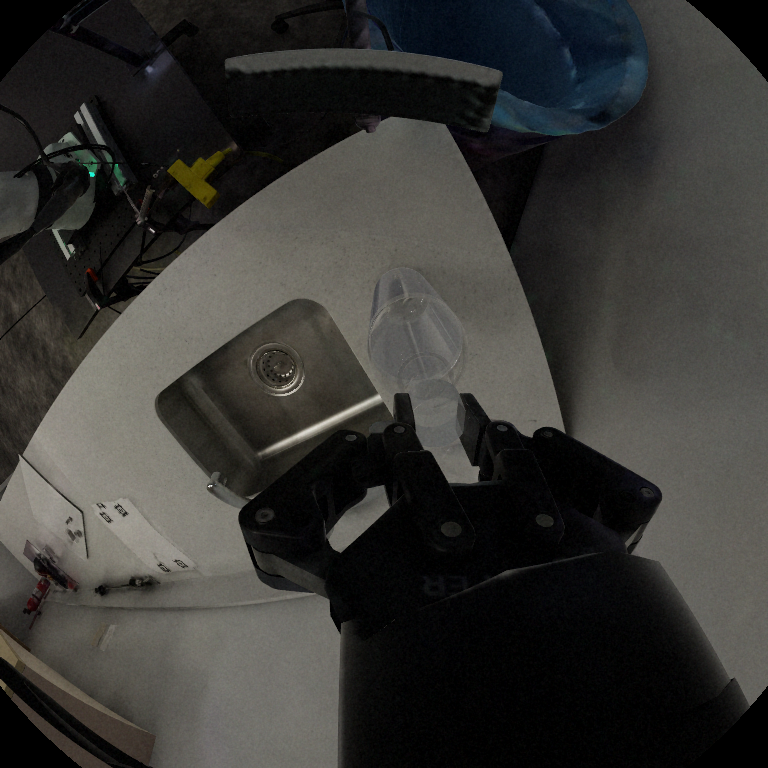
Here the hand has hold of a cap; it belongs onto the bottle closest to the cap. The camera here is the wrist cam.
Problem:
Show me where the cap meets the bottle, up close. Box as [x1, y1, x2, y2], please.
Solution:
[370, 320, 500, 450]
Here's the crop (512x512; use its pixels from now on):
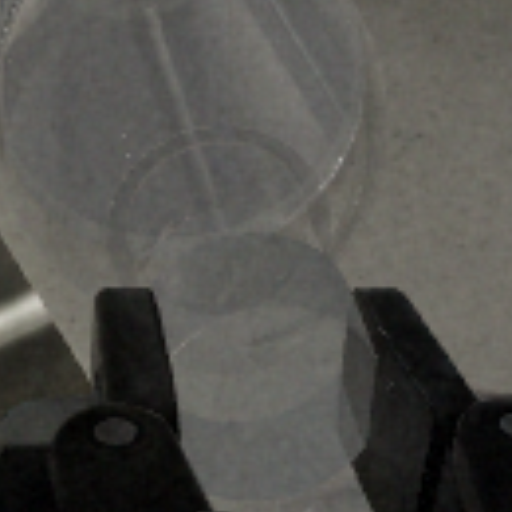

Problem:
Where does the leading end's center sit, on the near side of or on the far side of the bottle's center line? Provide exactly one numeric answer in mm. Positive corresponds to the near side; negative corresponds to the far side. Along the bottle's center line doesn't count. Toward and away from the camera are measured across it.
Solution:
-3.5
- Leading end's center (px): [246, 331]
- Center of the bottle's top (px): [221, 237]
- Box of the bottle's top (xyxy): [107, 129, 332, 336]
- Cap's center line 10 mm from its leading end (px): [256, 374]
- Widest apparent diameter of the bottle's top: 228 px
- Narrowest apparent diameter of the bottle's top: 204 px
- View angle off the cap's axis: 34 degrees
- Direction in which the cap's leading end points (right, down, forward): [-0.01, -0.49, 0.87]
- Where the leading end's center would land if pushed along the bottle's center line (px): [226, 257]
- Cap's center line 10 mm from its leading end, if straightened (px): [256, 370]
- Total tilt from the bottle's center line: 4 degrees
